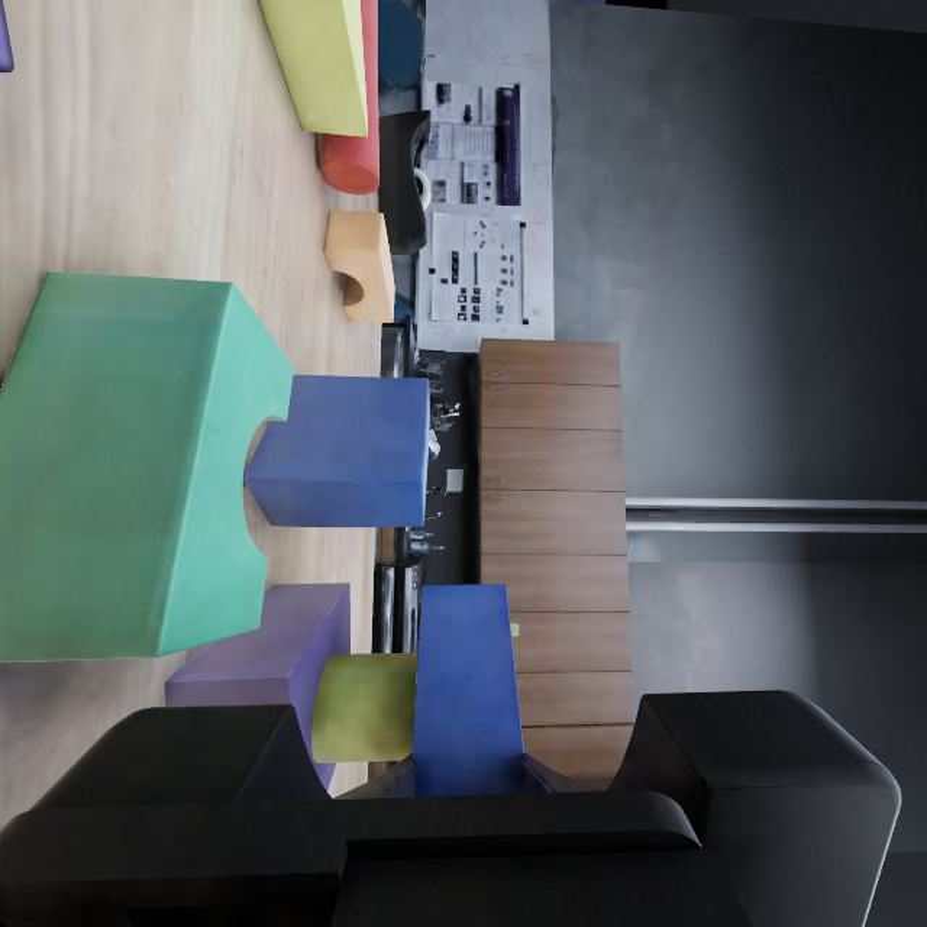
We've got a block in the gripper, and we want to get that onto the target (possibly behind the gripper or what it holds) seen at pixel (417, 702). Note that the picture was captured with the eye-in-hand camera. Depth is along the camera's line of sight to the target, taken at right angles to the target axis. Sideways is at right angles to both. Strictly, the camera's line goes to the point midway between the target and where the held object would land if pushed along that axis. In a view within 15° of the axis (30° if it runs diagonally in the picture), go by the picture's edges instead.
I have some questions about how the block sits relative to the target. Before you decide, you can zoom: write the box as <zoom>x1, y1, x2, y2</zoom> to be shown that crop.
<zoom>260, 560, 620, 920</zoom>
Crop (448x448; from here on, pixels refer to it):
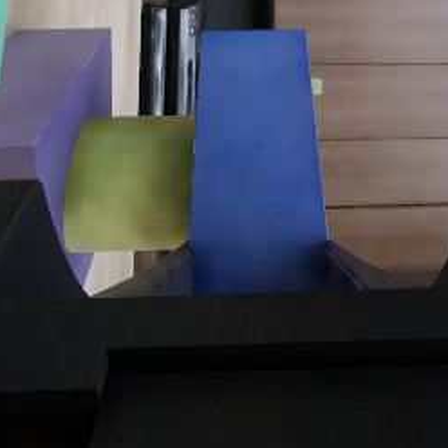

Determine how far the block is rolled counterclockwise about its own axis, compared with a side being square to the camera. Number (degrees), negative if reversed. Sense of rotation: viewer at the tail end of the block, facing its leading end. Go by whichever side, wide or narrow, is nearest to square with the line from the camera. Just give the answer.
-11

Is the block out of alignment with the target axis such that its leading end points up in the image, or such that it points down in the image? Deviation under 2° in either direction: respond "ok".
ok

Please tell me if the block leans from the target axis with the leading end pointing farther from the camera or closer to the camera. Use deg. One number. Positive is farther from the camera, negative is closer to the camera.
+3

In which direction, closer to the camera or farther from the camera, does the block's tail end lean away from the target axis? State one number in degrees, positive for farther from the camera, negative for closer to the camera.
-3

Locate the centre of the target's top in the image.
[195, 177]

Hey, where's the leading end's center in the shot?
[203, 182]

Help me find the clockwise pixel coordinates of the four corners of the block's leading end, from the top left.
[200, 27], [214, 105], [207, 333], [182, 335]

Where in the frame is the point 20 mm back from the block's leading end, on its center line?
[261, 180]

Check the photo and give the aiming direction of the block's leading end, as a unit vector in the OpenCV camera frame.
[-1.00, 0.02, -0.01]

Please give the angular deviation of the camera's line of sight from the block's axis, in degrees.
85

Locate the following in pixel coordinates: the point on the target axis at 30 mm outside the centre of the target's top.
[282, 175]

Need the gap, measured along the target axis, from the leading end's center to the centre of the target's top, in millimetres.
2.8

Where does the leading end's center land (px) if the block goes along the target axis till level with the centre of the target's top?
[195, 182]

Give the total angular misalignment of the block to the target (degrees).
3
